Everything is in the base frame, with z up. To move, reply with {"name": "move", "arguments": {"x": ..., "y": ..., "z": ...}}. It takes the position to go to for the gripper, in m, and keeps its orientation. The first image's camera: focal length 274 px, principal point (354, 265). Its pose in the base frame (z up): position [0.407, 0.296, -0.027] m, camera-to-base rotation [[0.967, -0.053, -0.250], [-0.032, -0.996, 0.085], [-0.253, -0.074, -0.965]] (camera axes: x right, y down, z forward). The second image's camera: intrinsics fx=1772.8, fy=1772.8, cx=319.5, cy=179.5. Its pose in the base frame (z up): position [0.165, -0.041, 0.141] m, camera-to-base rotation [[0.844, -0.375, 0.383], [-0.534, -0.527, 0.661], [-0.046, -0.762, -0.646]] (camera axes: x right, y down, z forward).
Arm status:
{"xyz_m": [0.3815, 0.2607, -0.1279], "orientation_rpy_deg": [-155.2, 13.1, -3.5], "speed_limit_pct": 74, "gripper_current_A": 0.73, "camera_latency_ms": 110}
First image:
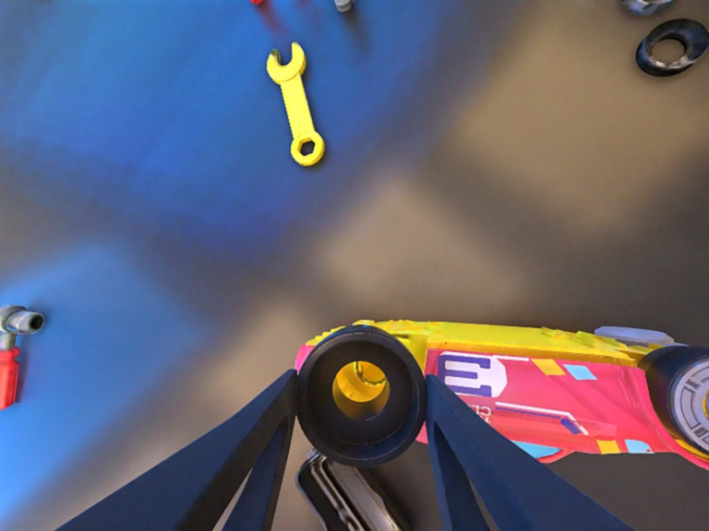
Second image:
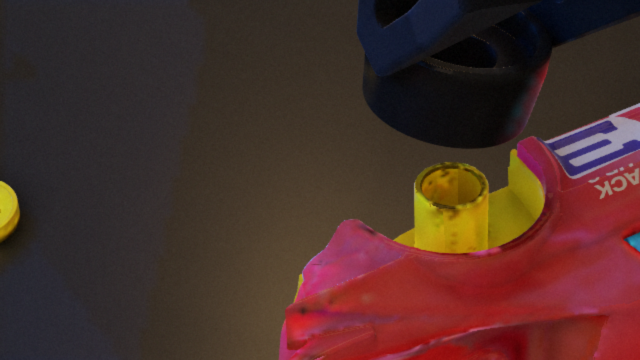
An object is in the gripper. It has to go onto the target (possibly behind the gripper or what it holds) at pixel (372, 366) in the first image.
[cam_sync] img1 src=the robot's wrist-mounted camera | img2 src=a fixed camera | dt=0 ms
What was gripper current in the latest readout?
0.73 A
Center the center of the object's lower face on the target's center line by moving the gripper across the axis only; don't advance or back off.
{"name": "move", "arguments": {"x": 0.3812, "y": 0.2574, "z": -0.1279}}
